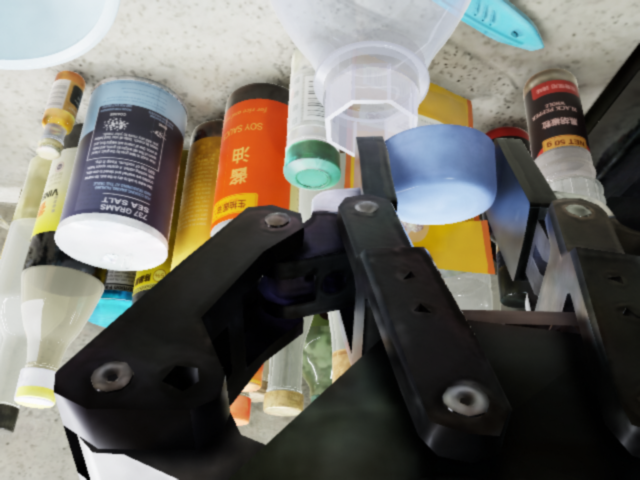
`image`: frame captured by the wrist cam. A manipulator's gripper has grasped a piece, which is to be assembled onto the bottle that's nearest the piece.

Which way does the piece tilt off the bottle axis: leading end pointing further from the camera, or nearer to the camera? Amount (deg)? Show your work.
If it were straight, the piece would be seen about 55° from end-on
It's seen about 62° from end-on
Its back end leans 62 - 55 = 7° further from the camera, so its leading end points nearer to the camera
=> nearer, 7 deg
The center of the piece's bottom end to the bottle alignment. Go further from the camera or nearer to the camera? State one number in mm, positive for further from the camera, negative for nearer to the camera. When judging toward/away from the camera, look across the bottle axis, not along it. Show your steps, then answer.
Leading end at (434, 154), bottle at (370, 130)
Gap along the axis ≈ 5.5 mm
Pushed straight on, it lands at (433, 138)
Its miss has a component of 11.6 px further from the camera
Scale that way ≈ 2.22 px/mm
Offset = 11.6 / 2.22 = 5.2 mm
=> -5.2
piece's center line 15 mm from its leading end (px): (437, 204)
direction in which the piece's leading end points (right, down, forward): [0.01, -0.93, 0.36]
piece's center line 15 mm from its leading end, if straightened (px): (437, 200)
